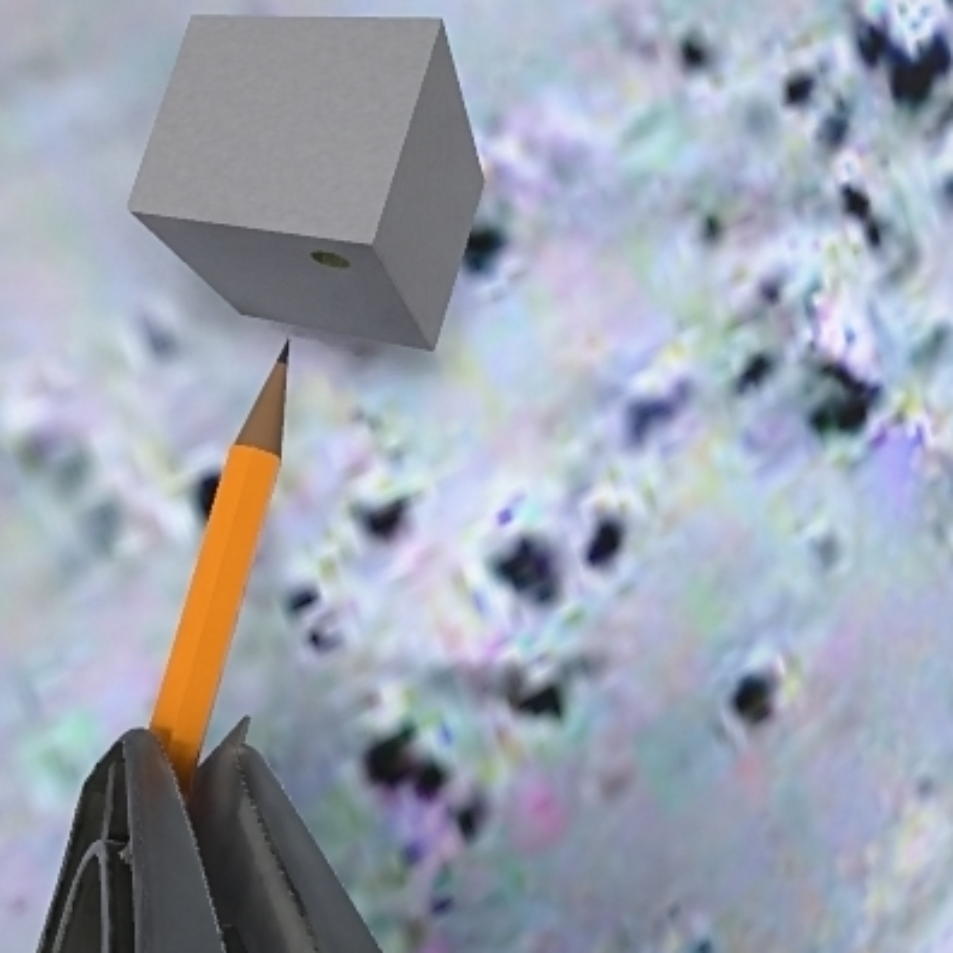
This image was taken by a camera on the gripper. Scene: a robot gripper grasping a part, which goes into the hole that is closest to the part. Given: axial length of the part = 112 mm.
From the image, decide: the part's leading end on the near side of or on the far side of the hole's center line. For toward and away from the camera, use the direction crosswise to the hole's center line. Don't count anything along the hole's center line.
near side
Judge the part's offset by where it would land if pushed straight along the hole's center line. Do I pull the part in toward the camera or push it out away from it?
Push it out away from the camera, 5 mm.
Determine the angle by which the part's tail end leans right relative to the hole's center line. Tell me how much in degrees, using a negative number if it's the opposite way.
2
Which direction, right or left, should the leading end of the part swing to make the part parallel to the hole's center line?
right
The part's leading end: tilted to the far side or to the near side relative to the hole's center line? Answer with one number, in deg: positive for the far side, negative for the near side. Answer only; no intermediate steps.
5
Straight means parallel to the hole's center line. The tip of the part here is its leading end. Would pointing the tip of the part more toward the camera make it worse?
No
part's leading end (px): (288, 337)
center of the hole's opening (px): (330, 259)
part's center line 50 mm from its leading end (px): (187, 697)
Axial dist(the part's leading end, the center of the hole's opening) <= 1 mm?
no
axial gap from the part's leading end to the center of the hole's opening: 14 mm
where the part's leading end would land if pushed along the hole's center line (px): (318, 244)
